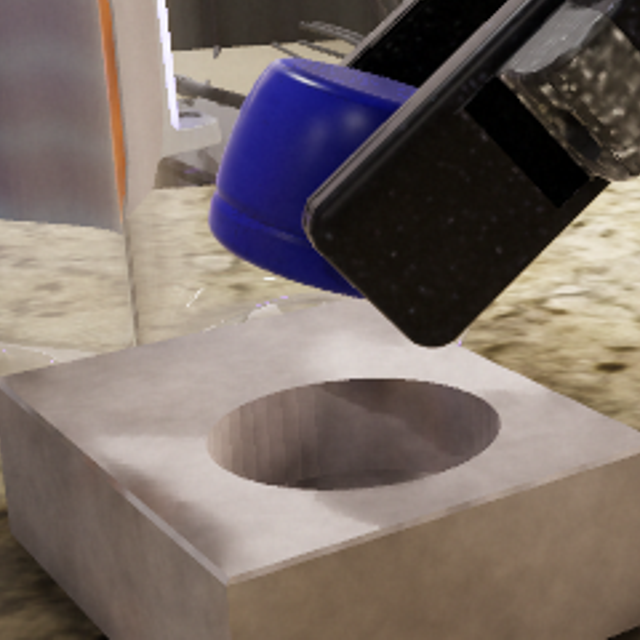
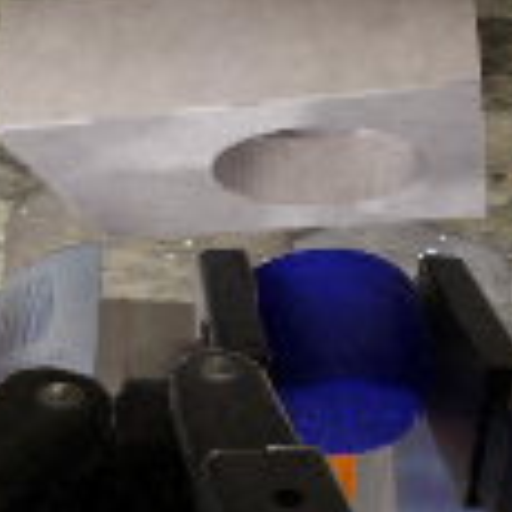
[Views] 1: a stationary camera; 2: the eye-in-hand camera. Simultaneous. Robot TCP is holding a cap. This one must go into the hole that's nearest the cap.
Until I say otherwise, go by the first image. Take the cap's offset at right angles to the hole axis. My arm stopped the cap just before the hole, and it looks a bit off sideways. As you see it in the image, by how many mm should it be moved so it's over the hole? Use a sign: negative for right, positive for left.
-2 mm
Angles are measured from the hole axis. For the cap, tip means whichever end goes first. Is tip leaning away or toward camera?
toward
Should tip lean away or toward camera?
away
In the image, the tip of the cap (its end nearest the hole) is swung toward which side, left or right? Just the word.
left
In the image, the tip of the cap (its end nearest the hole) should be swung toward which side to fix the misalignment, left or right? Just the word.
right
